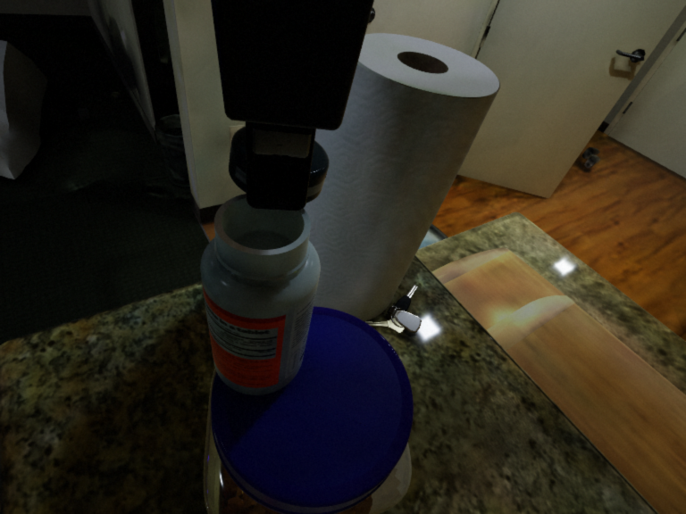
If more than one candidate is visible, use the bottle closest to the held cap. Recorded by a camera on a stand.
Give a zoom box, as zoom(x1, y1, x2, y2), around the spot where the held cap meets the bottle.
zoom(190, 110, 390, 310)
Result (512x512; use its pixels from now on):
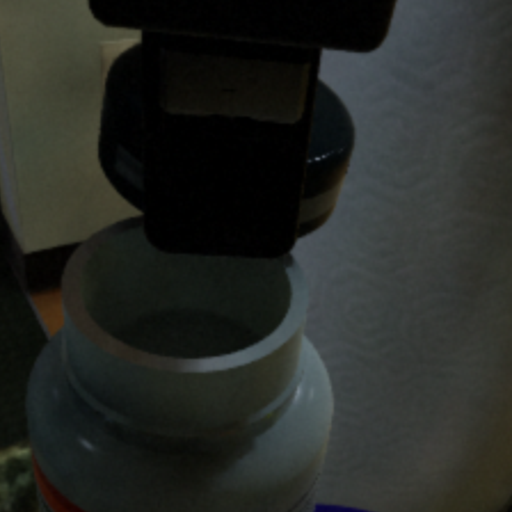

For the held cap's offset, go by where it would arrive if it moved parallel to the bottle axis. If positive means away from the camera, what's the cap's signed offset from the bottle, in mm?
+22.7 mm

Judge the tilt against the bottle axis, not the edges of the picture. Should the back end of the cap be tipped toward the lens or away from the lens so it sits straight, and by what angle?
Toward the lens, 2°

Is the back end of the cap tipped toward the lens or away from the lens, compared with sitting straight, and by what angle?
Away from the lens, 2°

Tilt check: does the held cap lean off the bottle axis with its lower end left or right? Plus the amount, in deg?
left, 8°

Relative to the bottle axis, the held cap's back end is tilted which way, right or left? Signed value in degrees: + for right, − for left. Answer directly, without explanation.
8

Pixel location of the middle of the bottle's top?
(188, 284)

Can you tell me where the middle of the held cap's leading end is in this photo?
(221, 171)

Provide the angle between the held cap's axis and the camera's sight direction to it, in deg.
57°

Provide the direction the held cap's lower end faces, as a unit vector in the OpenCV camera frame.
[-0.30, 0.69, 0.66]

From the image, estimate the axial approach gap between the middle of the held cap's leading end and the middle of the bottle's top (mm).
5.1 mm

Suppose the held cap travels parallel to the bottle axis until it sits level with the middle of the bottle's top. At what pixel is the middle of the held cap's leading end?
(219, 196)

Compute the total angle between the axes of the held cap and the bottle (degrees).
8°
